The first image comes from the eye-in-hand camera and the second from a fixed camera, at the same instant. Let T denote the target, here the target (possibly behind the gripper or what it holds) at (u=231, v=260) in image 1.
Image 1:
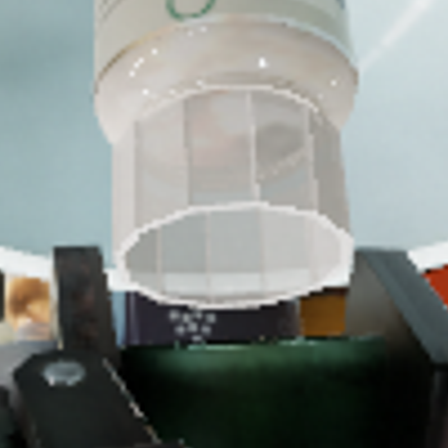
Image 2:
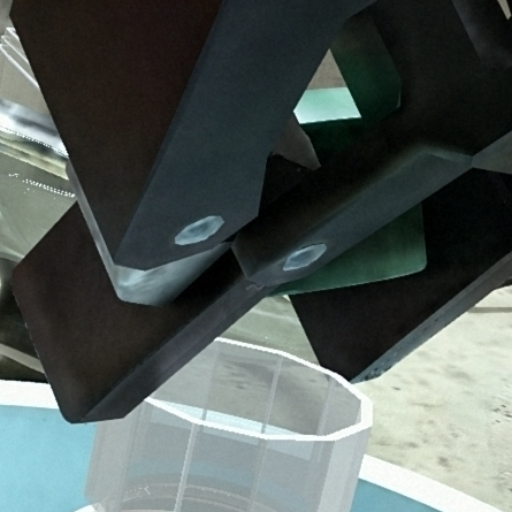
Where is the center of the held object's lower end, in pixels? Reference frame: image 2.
[264, 292]

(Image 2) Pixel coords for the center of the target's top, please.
[241, 384]

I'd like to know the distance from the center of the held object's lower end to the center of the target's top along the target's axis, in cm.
1.25 cm

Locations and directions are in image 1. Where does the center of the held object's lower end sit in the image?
[235, 339]

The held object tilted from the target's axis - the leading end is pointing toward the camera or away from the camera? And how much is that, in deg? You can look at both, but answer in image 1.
Toward, 22°

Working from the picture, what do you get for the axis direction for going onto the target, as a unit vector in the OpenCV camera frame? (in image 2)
[-0.19, 0.91, 0.38]

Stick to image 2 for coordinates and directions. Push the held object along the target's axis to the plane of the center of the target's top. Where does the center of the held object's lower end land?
[243, 385]

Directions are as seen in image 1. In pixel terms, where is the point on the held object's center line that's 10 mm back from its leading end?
[241, 410]

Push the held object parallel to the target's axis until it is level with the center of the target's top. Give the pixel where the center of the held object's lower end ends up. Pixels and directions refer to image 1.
[230, 259]

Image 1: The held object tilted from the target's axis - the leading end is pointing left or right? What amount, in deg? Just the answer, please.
Left, 1°

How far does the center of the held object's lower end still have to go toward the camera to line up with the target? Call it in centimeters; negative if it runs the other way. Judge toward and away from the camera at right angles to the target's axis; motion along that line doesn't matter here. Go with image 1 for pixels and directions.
-0.02

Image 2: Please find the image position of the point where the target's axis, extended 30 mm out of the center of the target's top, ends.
[293, 153]
